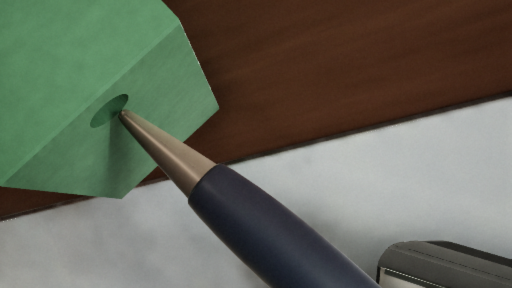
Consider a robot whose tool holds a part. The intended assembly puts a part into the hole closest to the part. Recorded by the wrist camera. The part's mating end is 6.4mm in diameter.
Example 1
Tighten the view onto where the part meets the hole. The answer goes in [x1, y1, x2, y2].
[60, 48, 300, 288]
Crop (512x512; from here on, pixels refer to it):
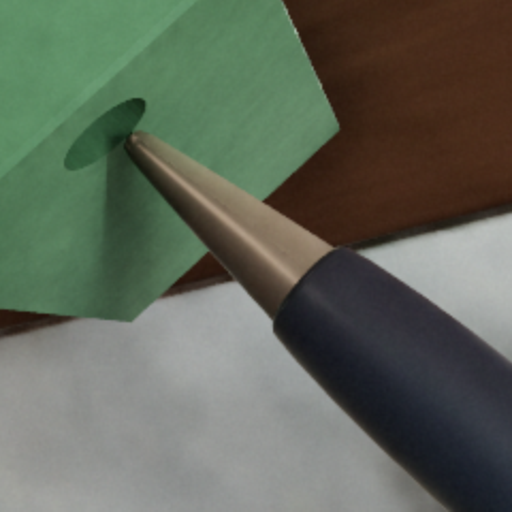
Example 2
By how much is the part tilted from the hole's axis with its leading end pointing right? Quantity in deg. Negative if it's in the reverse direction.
-6
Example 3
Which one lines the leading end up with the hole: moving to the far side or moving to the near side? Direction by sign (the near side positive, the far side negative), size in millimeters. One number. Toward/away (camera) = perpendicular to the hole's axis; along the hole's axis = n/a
+1.1
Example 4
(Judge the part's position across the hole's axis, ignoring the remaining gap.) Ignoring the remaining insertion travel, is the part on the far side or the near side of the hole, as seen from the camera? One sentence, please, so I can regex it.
It is on the far side.
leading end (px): (129, 136)
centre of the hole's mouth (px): (105, 134)
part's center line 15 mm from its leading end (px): (286, 274)
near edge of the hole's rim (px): (93, 121)
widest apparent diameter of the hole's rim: 104 px
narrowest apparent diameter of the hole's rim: 33 px
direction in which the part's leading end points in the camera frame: [-0.76, -0.64, 0.13]
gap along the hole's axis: 0.9 mm
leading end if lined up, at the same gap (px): (114, 143)
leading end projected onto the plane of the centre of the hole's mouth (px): (121, 127)
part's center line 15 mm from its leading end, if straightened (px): (271, 290)
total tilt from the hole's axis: 6 degrees
